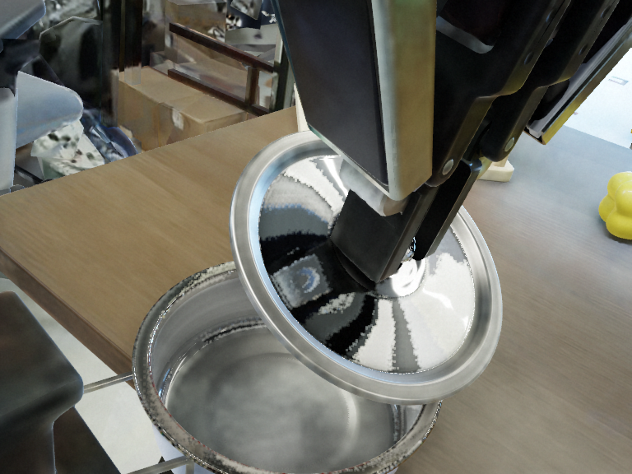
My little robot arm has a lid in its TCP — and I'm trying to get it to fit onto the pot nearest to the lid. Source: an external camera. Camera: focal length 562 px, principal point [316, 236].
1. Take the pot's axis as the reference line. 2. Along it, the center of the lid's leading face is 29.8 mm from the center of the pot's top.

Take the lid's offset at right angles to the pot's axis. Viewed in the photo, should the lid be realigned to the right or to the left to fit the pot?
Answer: Left

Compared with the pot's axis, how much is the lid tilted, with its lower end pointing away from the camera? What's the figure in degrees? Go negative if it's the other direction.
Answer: 17

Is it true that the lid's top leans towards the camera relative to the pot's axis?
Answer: Yes

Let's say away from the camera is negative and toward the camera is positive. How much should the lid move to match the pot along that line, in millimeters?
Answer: +19.2 mm

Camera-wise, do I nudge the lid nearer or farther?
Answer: nearer

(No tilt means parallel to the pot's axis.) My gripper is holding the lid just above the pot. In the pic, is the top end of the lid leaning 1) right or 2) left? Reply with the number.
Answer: 1

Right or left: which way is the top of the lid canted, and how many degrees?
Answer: Right, 20 degrees
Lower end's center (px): [373, 254]
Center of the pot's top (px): [292, 347]
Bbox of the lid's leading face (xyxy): [250, 151, 479, 381]
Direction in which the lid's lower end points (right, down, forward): [-0.43, 0.51, 0.74]
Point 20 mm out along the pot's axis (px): [301, 300]
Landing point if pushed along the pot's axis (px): [355, 322]
